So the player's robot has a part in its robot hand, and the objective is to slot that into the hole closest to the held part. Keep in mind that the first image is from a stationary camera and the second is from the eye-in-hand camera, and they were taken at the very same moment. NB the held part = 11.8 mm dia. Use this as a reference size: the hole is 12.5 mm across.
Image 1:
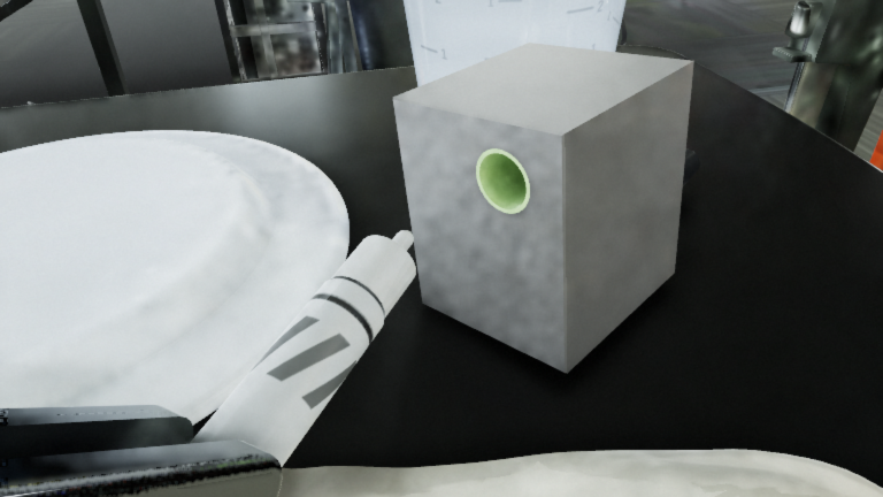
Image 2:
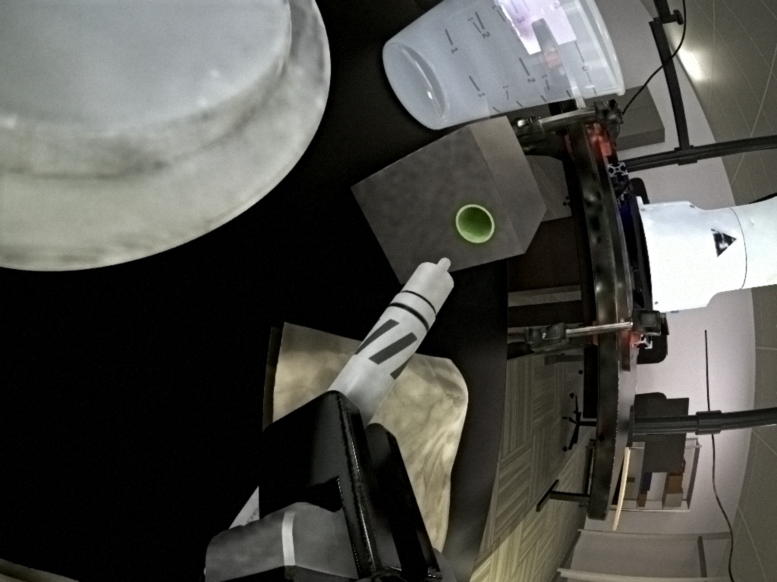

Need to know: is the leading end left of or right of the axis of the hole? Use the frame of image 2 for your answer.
right

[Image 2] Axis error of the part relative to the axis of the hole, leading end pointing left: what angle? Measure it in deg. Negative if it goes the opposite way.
-1

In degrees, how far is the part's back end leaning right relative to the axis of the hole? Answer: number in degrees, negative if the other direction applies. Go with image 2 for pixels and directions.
-1

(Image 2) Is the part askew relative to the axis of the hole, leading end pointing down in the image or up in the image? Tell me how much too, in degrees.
up, 18°

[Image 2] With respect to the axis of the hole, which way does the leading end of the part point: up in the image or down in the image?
up

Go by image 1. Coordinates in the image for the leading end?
(409,233)

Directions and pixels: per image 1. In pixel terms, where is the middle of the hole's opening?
(502,181)

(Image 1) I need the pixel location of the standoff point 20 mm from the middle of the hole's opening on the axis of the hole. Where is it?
(435,220)

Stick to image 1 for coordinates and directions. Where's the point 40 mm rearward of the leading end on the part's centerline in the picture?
(272,409)

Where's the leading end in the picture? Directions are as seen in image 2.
(447,259)

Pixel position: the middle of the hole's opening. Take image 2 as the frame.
(474,223)

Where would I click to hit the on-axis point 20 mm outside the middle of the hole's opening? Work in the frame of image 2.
(452,246)

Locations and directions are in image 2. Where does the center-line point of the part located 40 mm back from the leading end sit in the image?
(369,376)

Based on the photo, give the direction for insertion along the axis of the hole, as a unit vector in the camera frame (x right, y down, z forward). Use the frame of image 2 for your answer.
[0.53, -0.49, 0.69]

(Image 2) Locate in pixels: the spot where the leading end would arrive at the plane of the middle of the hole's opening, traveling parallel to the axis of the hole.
(479,225)

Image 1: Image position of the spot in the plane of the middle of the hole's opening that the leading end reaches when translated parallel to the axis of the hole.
(505,177)

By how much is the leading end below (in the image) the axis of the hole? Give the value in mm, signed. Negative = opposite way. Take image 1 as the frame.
-0.4
